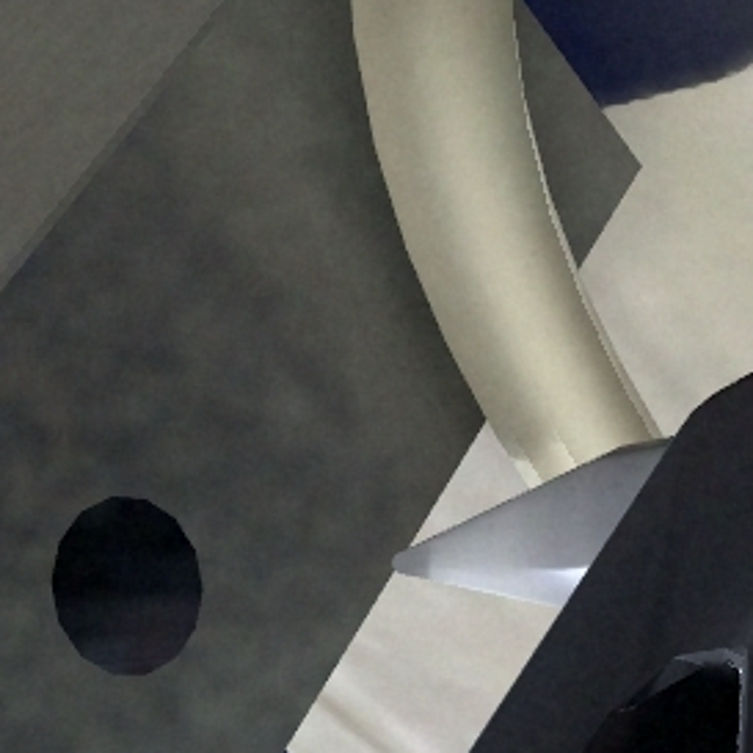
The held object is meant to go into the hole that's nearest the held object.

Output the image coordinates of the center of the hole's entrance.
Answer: [129, 585]

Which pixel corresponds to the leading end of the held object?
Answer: [402, 563]

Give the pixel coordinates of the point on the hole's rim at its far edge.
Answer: [202, 578]

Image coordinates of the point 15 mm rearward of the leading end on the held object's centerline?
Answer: [574, 541]

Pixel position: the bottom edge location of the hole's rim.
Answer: [138, 676]

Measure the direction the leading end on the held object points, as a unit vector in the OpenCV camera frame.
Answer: [-0.63, 0.09, 0.77]

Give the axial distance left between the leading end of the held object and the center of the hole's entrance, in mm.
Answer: 13.3 mm

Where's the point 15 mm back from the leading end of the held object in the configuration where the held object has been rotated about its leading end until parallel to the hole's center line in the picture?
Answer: [641, 537]

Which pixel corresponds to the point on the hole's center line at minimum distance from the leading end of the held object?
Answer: [314, 565]

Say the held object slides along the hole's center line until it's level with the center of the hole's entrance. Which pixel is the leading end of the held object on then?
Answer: [217, 583]

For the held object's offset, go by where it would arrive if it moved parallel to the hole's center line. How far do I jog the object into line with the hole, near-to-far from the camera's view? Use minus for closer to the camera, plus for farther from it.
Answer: -5.3 mm

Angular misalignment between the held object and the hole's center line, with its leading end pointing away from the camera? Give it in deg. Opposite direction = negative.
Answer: 14

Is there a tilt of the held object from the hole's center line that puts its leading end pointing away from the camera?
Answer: yes
